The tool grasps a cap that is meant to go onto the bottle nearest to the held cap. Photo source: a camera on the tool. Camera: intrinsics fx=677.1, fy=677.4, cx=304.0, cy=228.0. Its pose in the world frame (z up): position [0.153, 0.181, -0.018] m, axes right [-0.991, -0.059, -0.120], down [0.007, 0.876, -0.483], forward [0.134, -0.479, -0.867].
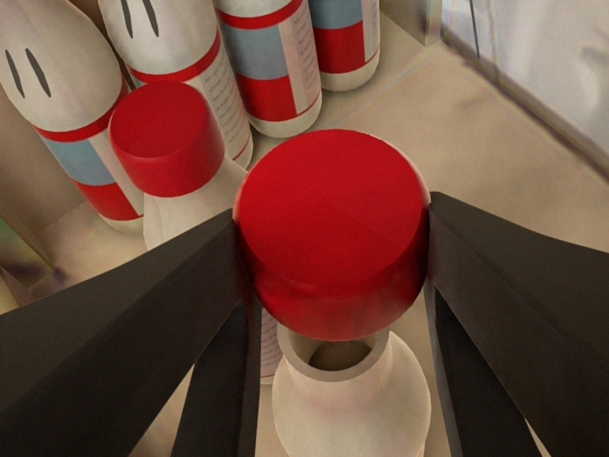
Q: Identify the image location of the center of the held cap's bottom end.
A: [337, 256]
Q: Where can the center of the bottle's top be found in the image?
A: [332, 326]
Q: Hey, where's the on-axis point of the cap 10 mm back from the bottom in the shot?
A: [332, 220]
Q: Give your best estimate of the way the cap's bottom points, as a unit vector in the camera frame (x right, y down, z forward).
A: [0.11, 0.49, 0.87]
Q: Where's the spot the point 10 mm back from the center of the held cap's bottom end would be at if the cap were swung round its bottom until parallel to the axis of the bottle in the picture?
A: [331, 220]
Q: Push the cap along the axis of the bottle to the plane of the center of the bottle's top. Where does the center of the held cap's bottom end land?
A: [352, 341]
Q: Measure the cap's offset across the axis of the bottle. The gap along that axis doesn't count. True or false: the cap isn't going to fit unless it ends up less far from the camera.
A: False
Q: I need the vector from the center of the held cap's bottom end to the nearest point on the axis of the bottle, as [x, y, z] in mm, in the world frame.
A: [3.7, -2.8, 0.0]
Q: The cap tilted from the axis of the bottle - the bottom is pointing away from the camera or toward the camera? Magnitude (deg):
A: 0°
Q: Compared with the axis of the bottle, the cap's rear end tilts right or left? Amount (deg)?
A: right, 1°
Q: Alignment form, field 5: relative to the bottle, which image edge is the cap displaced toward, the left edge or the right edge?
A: Right edge
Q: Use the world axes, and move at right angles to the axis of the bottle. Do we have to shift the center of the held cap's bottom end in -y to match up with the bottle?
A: yes
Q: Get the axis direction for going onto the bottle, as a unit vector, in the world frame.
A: [0.00, 0.00, -1.00]
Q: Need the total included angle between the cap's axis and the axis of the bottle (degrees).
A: 1°
